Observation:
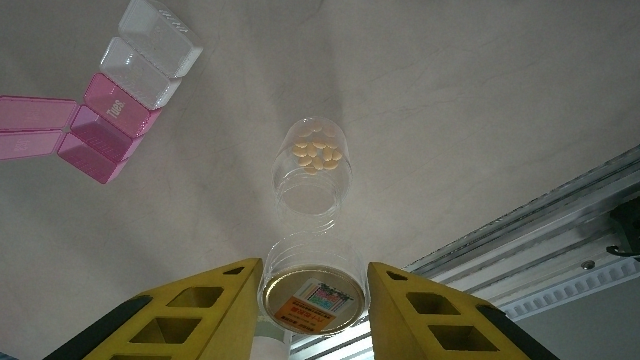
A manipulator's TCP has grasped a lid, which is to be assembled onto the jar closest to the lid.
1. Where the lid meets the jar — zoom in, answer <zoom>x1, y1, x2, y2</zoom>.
<zoom>180, 150, 390, 360</zoom>
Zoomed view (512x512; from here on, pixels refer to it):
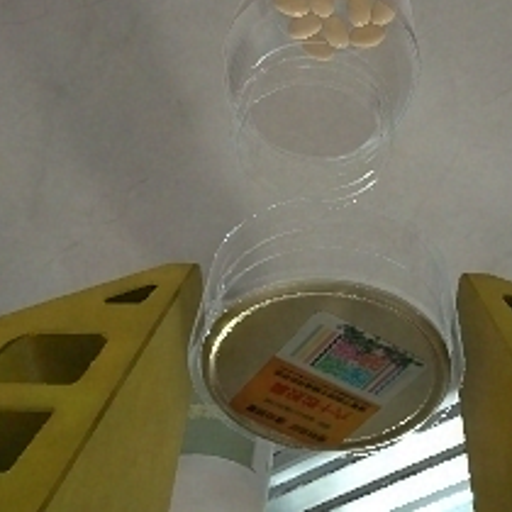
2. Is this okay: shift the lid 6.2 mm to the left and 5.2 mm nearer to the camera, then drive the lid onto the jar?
Yes. It's already straight, so go ahead.
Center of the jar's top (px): (309, 148)
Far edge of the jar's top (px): (304, 211)
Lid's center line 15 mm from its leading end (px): (325, 376)
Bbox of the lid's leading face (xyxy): [210, 195, 451, 373]
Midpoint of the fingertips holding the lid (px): (328, 290)
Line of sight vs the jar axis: 36°
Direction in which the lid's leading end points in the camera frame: [0.03, -0.45, 0.89]
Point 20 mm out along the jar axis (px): (300, 215)
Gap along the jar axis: 31.4 mm
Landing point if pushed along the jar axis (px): (337, 171)
